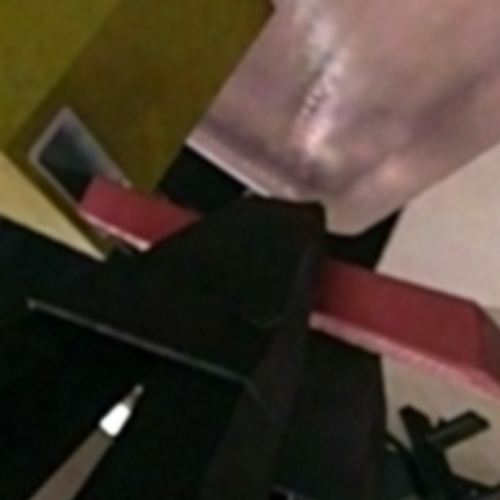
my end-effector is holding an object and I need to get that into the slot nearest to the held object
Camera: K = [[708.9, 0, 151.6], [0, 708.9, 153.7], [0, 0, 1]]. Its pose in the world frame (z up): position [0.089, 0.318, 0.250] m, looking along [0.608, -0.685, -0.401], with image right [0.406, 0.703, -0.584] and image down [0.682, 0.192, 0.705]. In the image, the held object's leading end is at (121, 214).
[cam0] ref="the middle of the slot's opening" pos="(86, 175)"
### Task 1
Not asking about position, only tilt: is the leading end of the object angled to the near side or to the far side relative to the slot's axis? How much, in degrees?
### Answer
Far side, 1°
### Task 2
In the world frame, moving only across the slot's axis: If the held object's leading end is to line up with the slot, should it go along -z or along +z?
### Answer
-z
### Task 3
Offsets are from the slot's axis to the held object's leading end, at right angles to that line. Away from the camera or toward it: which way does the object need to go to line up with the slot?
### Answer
toward
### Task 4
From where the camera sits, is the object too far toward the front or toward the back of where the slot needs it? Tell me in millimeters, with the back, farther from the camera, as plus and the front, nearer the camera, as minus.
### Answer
+5 mm
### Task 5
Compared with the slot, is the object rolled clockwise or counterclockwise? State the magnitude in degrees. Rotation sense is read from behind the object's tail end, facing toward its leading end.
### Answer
Counterclockwise, 13°
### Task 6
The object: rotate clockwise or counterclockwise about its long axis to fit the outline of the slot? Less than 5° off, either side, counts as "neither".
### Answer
Clockwise
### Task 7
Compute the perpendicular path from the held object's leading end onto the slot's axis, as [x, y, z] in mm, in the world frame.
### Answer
[-6.9, 0.0, -2.3]
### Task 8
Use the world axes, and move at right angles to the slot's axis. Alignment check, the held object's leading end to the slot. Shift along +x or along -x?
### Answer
-x
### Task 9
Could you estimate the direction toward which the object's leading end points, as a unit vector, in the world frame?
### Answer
[0.01, -1.00, -0.01]
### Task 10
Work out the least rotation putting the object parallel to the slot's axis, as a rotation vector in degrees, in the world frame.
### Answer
[-1, 0, 0]
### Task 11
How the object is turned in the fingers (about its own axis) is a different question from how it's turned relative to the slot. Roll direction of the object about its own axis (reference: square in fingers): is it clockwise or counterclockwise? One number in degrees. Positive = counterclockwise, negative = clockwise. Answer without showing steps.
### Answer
+18
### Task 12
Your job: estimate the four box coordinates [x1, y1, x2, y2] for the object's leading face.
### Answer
[74, 172, 163, 251]
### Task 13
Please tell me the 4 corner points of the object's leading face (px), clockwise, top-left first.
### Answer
(93, 172), (163, 216), (146, 251), (74, 211)
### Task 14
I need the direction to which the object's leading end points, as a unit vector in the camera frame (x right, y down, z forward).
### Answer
[-0.69, -0.20, 0.69]
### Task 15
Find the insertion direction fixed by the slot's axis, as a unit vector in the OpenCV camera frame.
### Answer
[-0.70, -0.19, 0.68]
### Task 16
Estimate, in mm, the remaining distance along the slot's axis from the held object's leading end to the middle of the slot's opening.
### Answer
9 mm
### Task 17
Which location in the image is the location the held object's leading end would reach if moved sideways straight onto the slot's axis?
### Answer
(113, 184)
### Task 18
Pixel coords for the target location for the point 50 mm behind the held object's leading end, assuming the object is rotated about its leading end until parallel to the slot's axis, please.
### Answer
(329, 291)
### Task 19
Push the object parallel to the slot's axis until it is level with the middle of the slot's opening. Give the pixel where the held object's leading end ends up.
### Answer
(94, 204)
